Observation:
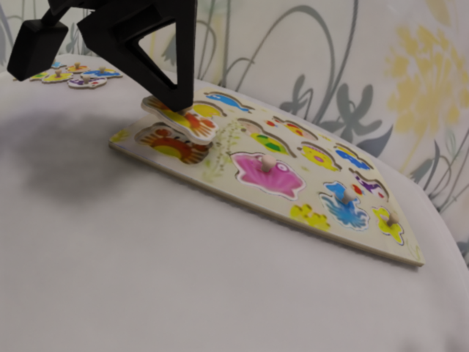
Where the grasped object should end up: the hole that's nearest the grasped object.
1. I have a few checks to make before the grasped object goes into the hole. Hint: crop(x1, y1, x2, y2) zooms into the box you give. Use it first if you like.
crop(90, 60, 230, 200)
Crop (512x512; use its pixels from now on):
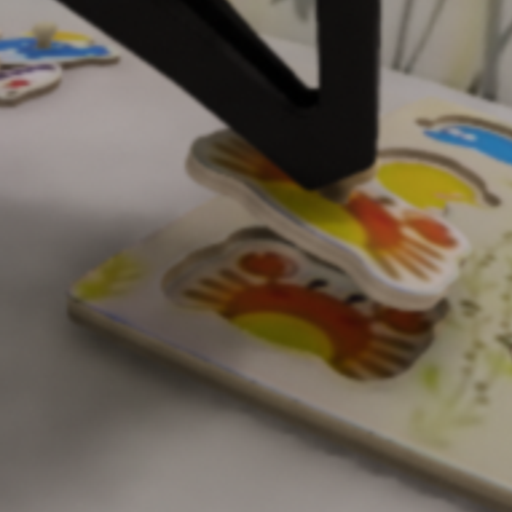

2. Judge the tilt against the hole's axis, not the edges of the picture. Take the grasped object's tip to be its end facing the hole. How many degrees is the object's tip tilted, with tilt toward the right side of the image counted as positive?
-15°

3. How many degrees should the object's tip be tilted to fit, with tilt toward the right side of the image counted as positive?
15°

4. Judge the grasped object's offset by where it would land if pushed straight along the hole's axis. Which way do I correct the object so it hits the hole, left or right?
left

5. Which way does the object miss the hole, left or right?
right
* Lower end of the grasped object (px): [332, 211]
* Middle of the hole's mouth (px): [309, 291]
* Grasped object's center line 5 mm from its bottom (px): [342, 191]
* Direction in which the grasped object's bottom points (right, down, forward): [-0.52, 0.70, 0.49]
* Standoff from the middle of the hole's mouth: 19.5 mm
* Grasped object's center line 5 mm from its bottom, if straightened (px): [336, 189]
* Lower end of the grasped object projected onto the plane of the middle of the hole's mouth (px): [317, 293]
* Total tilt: 15°
